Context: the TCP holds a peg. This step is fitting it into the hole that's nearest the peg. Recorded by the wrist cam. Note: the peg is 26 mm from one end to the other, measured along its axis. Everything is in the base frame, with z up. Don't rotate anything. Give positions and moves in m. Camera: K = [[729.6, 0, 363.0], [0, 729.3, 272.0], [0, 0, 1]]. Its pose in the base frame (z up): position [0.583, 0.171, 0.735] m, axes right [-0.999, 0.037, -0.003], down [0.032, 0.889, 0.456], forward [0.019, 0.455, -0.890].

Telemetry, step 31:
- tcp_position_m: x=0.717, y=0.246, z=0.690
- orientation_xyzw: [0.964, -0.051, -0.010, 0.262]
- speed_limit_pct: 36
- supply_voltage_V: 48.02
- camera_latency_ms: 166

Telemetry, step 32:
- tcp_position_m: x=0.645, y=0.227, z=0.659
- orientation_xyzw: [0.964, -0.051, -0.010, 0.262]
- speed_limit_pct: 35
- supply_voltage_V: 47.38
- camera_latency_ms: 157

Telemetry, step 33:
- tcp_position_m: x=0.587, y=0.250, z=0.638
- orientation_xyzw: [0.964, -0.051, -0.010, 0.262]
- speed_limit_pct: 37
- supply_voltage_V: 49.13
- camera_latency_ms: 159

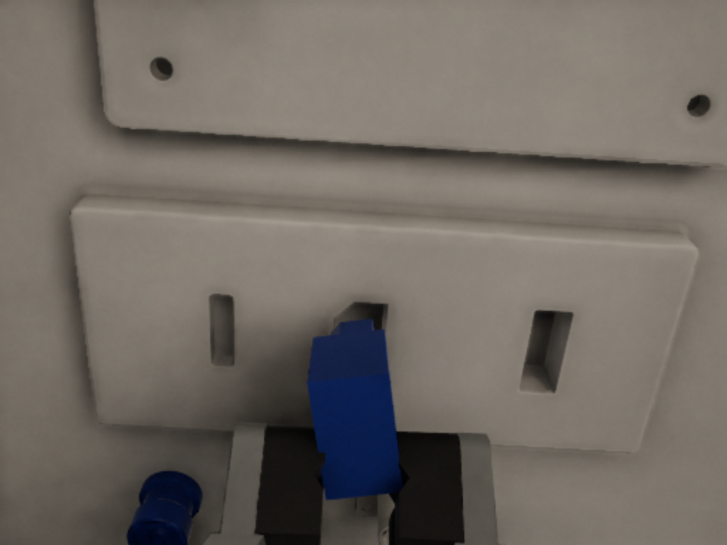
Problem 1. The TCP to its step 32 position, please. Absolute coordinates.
x=0.645, y=0.227, z=0.659
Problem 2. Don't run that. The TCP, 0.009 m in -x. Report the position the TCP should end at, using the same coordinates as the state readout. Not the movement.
x=0.578, y=0.250, z=0.638
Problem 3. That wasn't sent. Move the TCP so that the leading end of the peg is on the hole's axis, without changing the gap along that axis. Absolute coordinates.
x=0.587, y=0.252, z=0.638
